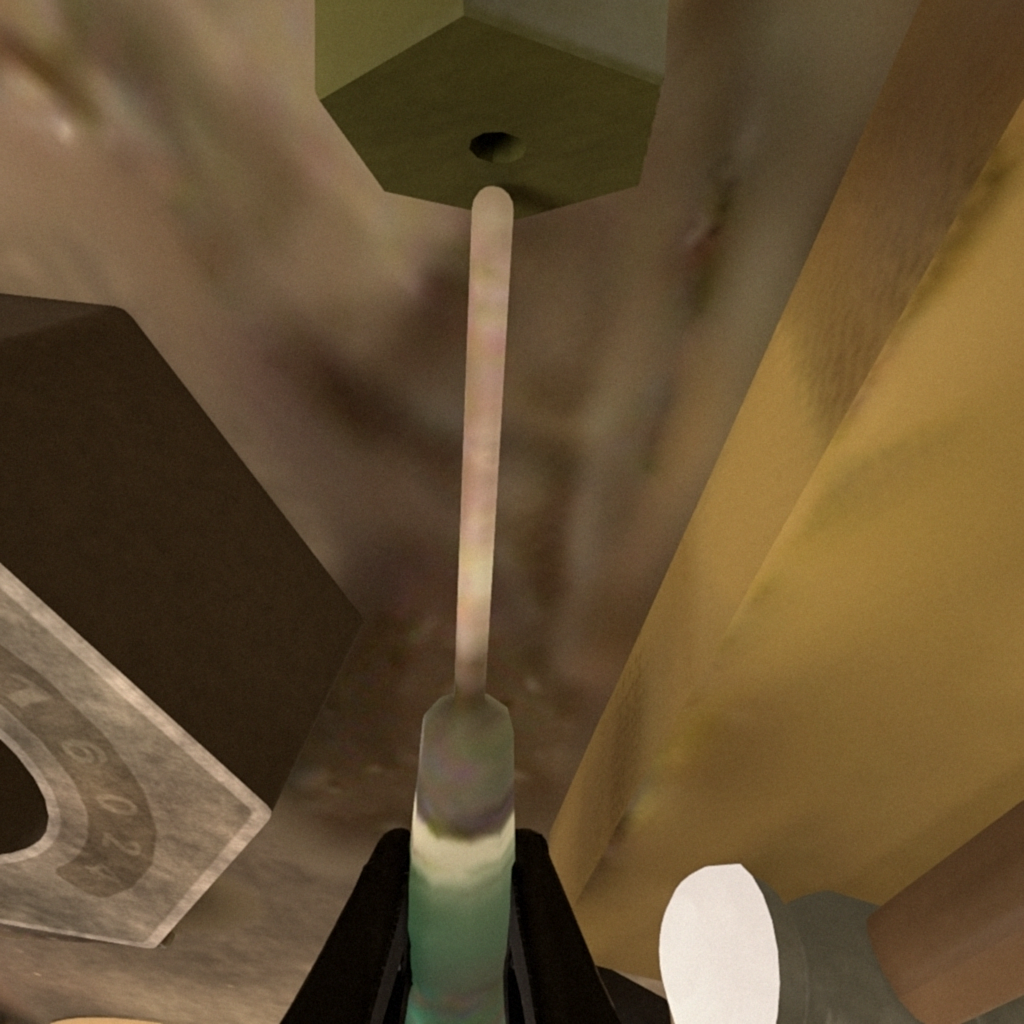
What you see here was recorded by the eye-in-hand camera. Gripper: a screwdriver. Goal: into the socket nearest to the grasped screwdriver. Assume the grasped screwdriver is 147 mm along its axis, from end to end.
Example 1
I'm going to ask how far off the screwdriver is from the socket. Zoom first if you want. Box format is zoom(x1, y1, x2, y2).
zoom(310, 50, 730, 470)
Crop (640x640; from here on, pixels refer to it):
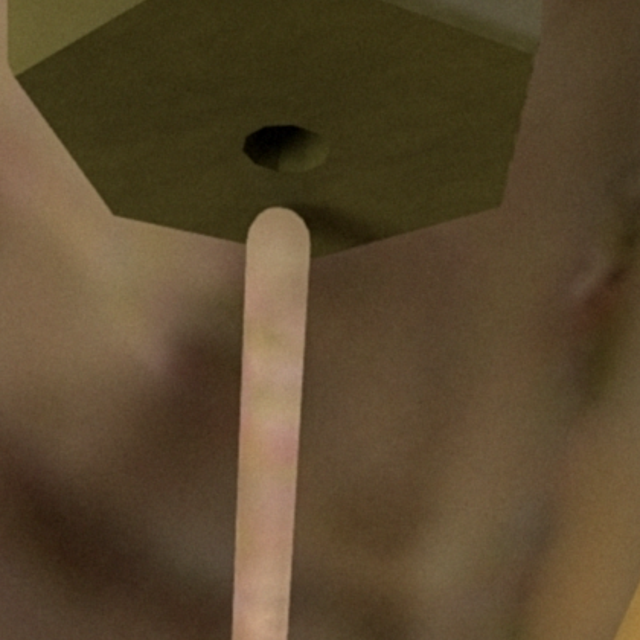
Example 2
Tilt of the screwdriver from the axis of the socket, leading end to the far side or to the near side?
Near side
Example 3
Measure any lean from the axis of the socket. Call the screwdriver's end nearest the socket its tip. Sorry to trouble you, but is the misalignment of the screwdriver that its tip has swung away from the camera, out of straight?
No
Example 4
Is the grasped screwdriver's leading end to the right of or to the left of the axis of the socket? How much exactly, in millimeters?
Left, 0.2 mm
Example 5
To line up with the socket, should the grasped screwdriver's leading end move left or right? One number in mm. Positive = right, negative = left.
+0.2
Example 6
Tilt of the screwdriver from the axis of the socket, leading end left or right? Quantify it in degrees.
Right, 1 degree
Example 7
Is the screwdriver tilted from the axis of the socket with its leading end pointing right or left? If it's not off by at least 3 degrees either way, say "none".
none
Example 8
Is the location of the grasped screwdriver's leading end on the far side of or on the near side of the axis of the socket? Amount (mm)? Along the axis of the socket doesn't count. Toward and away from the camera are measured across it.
Far side, 5.6 mm
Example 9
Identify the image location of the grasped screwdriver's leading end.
(280, 208)
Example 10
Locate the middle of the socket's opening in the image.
(285, 149)
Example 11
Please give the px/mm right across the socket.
18.1
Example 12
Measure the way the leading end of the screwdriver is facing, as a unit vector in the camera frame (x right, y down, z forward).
[0.07, -0.94, -0.33]
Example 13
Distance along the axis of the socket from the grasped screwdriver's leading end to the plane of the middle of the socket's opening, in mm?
0.5 mm
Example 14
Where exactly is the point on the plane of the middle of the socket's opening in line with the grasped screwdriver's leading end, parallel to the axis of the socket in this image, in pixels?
(280, 199)
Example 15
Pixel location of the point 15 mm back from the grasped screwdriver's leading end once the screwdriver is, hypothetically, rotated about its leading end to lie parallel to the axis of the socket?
(273, 455)
